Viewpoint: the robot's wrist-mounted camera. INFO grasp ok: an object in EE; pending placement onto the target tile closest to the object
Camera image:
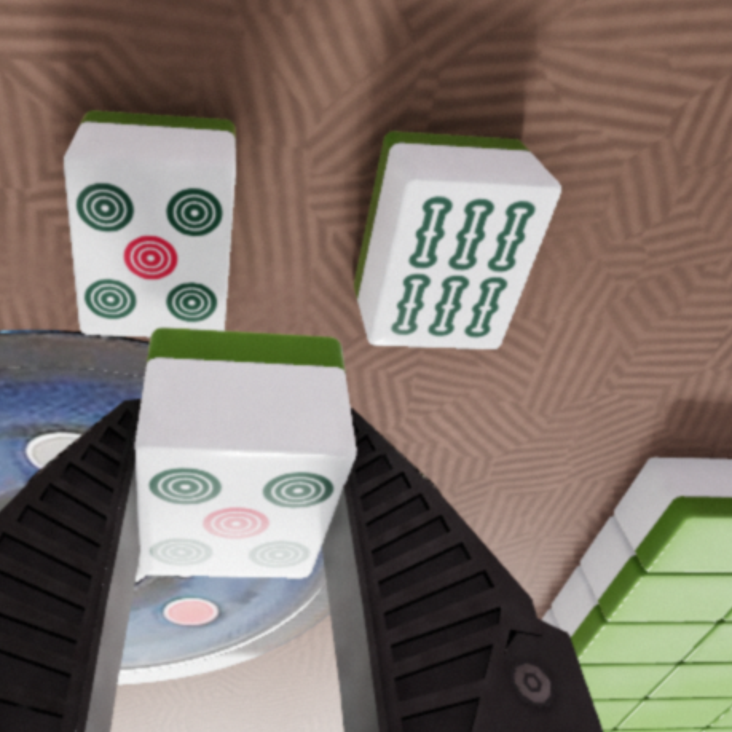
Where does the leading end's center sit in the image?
[237, 406]

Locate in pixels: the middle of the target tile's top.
[151, 258]

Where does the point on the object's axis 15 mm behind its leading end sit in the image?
[236, 472]

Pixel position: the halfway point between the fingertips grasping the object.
[236, 448]

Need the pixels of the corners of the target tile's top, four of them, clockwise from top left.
[60, 154], [236, 164], [224, 342], [78, 337]

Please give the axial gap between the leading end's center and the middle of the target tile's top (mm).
26.4

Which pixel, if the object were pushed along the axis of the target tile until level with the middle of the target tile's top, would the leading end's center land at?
[236, 324]

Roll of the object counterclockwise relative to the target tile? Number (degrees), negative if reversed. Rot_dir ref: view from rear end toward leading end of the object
-1.1

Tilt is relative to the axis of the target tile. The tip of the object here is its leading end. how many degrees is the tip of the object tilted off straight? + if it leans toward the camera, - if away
+7.1°

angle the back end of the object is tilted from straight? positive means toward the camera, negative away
-7.1°

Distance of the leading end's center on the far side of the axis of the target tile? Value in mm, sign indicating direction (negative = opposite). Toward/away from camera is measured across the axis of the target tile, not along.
18.1

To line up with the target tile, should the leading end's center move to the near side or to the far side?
near side

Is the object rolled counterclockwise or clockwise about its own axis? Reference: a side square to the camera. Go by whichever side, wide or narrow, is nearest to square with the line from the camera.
clockwise

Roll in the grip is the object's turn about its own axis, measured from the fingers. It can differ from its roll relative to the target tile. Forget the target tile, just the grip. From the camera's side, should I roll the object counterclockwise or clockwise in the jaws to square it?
counterclockwise

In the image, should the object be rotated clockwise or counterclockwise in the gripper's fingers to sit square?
counterclockwise
